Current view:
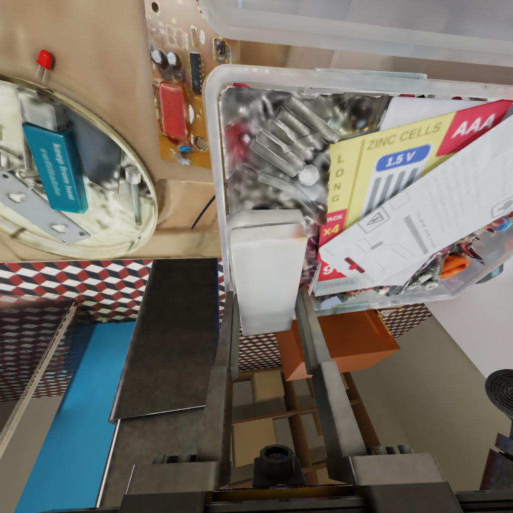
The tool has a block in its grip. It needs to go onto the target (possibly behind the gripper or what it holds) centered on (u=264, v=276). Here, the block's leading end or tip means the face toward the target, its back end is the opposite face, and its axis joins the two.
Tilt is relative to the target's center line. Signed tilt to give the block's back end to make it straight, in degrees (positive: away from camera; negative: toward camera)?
+4.4°
